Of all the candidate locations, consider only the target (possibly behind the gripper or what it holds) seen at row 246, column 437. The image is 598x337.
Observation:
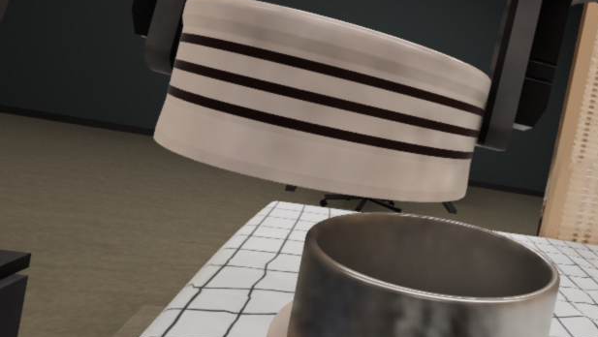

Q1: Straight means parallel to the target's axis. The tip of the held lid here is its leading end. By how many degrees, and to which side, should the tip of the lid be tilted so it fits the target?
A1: 2° to the right

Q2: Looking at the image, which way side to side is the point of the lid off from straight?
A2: Left

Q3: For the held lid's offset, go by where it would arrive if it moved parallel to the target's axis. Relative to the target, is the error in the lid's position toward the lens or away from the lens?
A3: Away from the lens

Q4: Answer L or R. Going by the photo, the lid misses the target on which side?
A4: L

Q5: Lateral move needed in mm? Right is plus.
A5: 27.2 mm
